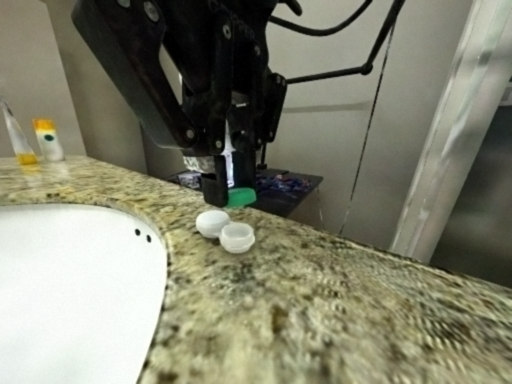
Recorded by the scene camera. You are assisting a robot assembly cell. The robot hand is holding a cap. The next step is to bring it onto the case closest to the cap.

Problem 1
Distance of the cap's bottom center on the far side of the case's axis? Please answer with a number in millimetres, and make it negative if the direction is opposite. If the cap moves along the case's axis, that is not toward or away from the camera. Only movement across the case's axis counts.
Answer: 3.0
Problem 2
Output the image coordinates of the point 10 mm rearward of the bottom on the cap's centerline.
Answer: [235, 190]
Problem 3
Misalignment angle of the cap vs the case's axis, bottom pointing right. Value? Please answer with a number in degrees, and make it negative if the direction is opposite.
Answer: 10
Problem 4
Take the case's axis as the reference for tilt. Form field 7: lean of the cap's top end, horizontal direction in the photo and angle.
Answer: Left, 10°
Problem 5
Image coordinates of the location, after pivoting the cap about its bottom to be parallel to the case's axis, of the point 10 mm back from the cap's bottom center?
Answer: [237, 190]
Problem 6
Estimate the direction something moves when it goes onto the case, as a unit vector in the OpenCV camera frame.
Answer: [-0.04, 0.95, 0.31]
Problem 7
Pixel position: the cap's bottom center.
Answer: [237, 202]
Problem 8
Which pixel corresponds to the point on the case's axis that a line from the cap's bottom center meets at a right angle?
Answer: [237, 203]
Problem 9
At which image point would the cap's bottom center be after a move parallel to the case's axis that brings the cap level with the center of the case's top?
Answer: [237, 228]
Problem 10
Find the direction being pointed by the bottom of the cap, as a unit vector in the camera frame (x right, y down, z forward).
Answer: [0.14, 0.98, 0.15]
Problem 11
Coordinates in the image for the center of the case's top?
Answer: [237, 230]
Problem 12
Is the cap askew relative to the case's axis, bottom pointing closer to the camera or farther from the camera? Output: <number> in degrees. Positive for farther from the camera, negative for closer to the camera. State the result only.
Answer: -10
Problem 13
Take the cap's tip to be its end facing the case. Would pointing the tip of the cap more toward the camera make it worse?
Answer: Yes
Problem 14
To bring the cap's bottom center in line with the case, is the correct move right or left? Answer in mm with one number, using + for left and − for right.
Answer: -0.5
